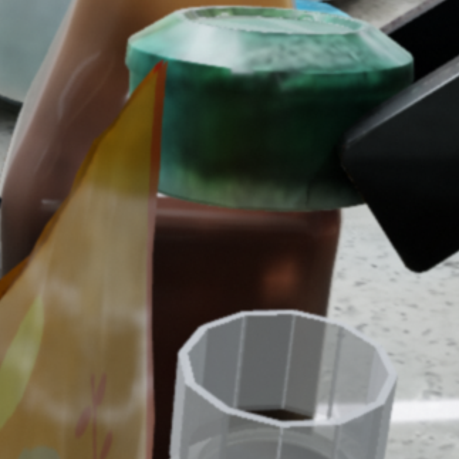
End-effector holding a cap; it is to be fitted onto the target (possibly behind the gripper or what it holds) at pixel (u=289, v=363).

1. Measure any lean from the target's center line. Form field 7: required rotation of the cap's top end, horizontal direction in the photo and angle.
Right, 3.7°
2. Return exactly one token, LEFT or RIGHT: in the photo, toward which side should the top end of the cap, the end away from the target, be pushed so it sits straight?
RIGHT
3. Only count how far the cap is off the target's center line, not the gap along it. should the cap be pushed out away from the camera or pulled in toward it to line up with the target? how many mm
pulled in toward the camera, 1.4 mm
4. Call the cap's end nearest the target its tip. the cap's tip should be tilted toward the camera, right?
no
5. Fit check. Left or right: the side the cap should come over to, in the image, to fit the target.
Right
